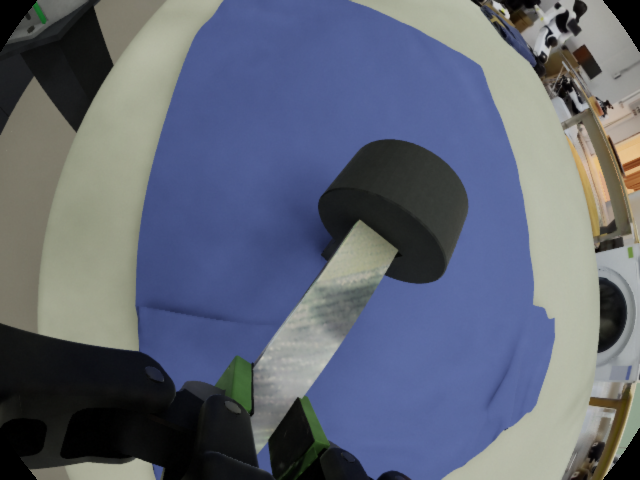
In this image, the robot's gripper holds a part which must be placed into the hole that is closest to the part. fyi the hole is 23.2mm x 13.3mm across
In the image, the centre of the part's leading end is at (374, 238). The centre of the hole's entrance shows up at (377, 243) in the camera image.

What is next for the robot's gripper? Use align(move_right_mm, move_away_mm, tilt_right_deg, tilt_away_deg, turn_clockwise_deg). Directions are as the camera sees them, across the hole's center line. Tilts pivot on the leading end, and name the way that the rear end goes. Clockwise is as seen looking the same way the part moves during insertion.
align(2.5, 2.9, 0, -1, 6)

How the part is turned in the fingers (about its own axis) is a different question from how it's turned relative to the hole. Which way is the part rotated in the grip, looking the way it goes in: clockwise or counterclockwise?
counterclockwise

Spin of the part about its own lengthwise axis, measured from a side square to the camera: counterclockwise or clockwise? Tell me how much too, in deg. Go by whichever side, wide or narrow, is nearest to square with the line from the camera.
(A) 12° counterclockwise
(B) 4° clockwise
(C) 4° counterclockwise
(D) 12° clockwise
D

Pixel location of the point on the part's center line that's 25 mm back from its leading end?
(344, 283)

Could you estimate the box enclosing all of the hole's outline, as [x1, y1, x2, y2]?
[353, 223, 403, 259]

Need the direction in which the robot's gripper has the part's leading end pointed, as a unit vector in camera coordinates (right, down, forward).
[0.56, -0.76, 0.32]

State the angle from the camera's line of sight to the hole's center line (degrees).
64

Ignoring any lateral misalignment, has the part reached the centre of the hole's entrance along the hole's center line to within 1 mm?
Yes

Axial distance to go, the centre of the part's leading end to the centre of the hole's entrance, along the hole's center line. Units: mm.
0 mm

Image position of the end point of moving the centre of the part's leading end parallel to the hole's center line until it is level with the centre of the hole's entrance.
(374, 237)
